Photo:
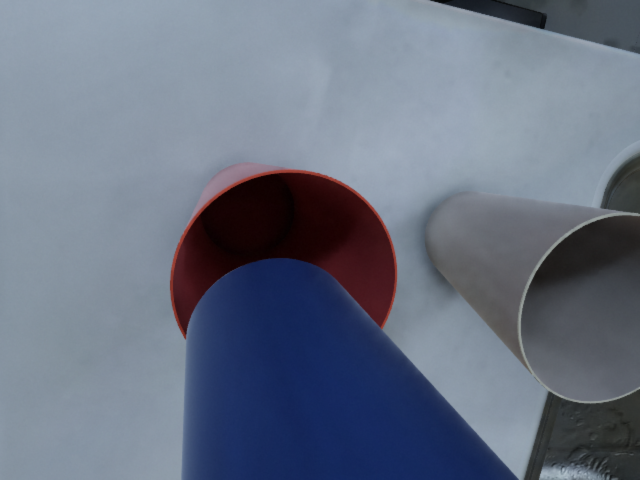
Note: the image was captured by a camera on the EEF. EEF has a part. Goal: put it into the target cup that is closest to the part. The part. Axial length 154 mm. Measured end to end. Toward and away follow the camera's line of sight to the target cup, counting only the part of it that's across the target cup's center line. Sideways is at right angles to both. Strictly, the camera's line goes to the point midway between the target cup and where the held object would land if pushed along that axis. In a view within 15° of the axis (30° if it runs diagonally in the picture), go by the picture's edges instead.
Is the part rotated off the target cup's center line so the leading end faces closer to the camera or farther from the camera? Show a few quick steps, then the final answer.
If it were straight, the part would be seen about 23° from end-on
It's seen about 35° from end-on
Its tail end leans 35 - 23 = 12° farther from the camera, so its leading end points closer to the camera
Answer: closer
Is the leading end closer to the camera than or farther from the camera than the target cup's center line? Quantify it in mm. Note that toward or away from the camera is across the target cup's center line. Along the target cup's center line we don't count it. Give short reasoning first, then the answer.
Leading end at [270, 330], target cup at [287, 283]
Gap along the axis ≈ 24.4 mm
Pushed straight in, it lands at [262, 307]
Its miss has a component of 10.7 px farther from the camera
Scale that way ≈ 2.37 px/mm
Offset = 10.7 / 2.37 = 4.5 mm
Answer: 4.5 mm farther
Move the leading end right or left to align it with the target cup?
right
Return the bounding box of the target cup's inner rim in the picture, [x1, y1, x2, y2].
[172, 172, 394, 386]
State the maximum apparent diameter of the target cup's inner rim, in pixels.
224
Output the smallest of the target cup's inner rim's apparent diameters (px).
209
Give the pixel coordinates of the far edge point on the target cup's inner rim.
[328, 375]
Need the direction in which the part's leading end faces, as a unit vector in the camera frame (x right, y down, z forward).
[-0.27, -0.41, 0.87]
